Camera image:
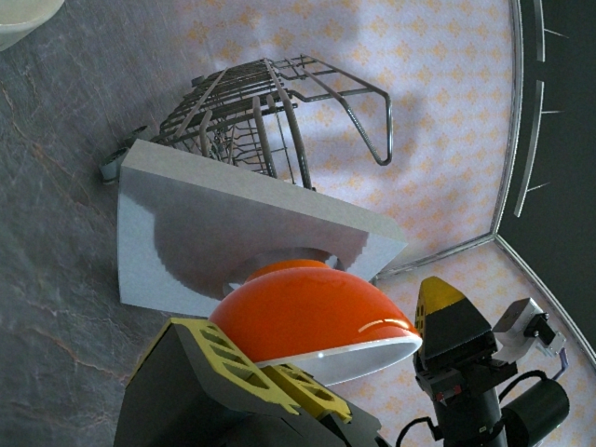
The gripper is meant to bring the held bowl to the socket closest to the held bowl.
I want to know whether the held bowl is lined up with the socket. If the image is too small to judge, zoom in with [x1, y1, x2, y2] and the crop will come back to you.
[160, 107, 500, 447]
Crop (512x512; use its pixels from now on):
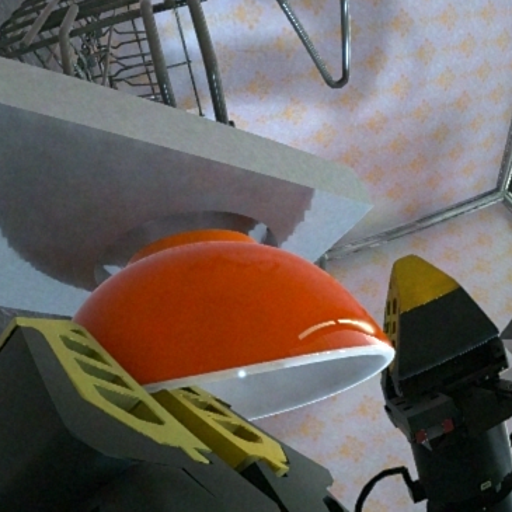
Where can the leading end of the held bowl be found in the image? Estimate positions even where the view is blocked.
(194, 266)
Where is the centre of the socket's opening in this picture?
(188, 270)
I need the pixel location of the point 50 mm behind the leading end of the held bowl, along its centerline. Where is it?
(217, 391)
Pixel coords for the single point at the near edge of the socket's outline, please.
(176, 213)
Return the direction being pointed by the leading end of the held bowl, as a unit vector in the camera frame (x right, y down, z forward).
[-0.17, -0.74, 0.65]
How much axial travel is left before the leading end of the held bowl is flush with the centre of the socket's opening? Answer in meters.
0.0129 m
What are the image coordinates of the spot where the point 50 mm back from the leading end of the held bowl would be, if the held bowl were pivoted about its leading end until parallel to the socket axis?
(219, 389)
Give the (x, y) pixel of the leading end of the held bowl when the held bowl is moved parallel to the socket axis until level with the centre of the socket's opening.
(189, 240)
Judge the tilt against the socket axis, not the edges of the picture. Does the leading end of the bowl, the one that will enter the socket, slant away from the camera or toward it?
toward
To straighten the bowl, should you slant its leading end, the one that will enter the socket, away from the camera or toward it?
away
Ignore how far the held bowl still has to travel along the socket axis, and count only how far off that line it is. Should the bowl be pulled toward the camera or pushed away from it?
pushed
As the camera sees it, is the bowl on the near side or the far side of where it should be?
the near side
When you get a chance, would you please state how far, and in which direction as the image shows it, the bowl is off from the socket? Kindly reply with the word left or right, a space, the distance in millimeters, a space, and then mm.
right 2.8 mm
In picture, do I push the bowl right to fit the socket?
No
